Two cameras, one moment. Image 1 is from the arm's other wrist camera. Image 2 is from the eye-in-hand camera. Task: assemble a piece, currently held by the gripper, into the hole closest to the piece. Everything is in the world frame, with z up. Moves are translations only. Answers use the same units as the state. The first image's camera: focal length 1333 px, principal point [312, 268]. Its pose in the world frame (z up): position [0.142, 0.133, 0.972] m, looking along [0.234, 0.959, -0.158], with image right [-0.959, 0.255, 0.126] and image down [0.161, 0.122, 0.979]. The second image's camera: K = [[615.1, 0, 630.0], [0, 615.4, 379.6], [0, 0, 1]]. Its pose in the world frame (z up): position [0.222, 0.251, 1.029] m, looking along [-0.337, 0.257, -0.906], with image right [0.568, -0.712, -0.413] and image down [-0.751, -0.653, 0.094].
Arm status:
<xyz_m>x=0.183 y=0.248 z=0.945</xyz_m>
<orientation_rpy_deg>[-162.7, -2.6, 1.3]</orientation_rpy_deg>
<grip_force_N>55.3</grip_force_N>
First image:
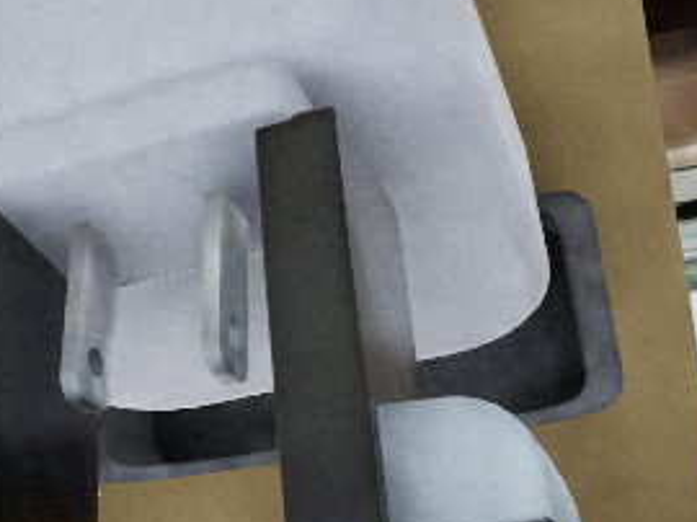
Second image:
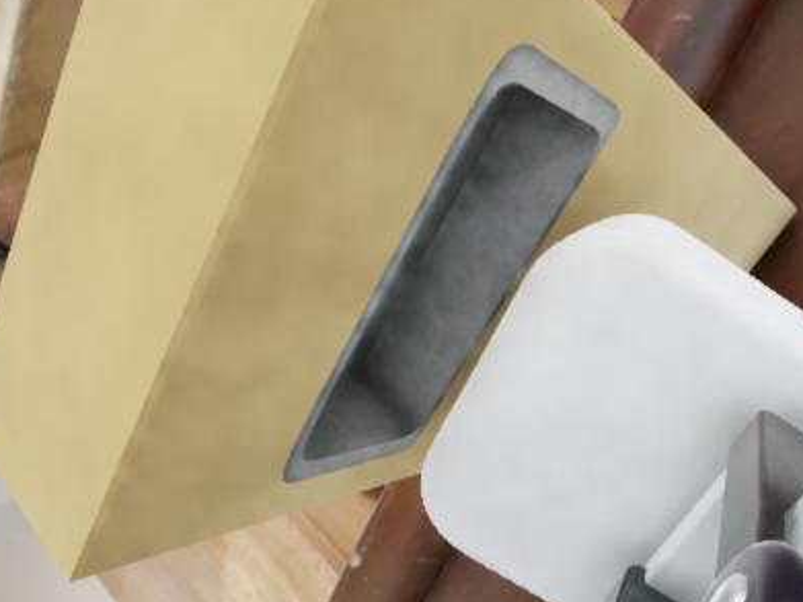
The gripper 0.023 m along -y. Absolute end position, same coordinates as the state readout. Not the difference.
x=0.183 y=0.225 z=0.945
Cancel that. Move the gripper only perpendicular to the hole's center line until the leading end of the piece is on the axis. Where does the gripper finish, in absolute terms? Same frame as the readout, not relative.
x=0.185 y=0.248 z=0.948
